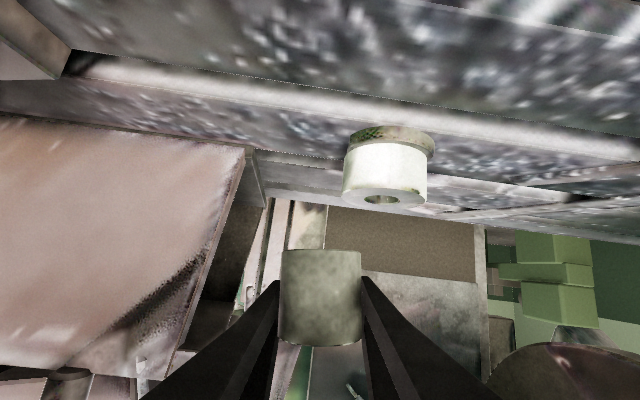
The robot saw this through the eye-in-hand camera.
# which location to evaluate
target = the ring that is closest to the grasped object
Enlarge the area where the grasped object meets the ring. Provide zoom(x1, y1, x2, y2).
zoom(170, 60, 510, 400)
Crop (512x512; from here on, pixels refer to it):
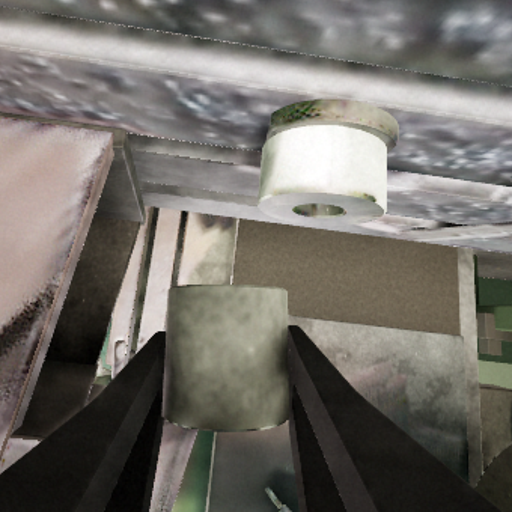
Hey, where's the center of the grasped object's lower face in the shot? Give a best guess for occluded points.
(227, 288)
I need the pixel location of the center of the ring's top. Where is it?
(319, 211)
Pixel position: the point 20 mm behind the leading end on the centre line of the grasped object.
(226, 363)
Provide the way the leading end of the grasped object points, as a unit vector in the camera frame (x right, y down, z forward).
[0.02, -0.96, 0.26]
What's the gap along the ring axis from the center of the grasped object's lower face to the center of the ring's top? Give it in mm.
28.2 mm
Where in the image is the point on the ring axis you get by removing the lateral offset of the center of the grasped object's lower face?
(314, 300)
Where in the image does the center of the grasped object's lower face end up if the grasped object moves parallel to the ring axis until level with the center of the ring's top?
(237, 195)
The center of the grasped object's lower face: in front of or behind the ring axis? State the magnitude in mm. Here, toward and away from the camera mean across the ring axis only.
10.6 mm in front
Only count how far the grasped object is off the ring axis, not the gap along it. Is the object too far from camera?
No
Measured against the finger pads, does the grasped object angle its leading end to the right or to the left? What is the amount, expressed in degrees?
0 deg
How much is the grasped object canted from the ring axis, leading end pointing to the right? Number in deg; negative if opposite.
-6
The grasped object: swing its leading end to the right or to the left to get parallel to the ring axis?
Right
